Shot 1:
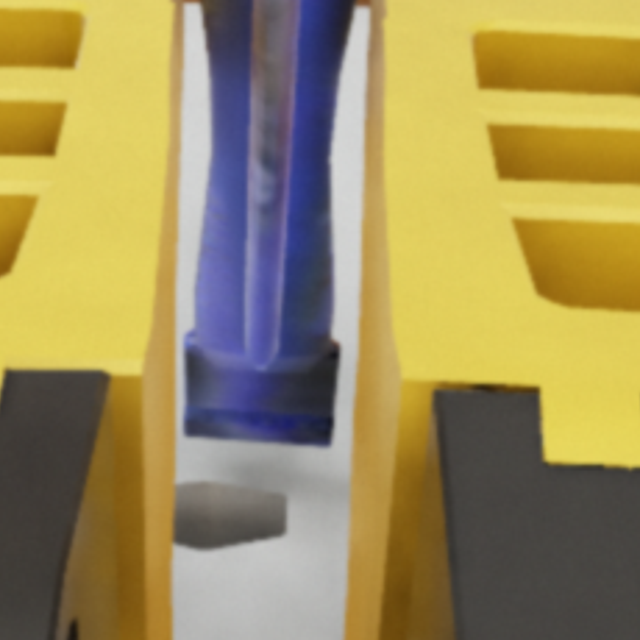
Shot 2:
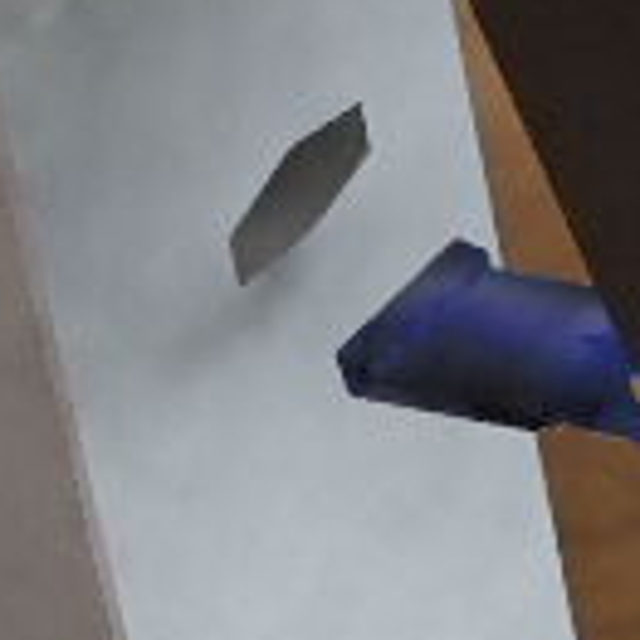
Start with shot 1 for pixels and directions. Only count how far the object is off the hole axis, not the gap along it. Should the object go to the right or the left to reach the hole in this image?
The left
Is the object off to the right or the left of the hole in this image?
The right
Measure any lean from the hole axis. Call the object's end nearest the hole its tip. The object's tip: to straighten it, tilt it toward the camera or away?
Toward, by 9°.
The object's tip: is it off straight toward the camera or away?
Away, by 9°.
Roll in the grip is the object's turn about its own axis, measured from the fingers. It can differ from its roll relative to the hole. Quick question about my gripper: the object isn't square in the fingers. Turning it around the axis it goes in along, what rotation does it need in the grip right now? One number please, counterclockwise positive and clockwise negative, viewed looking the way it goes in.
2°
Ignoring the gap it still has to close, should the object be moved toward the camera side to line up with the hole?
Yes
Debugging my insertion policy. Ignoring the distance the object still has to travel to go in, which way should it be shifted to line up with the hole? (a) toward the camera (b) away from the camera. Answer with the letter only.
a
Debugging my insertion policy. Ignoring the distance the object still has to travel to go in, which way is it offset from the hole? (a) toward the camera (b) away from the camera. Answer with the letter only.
b
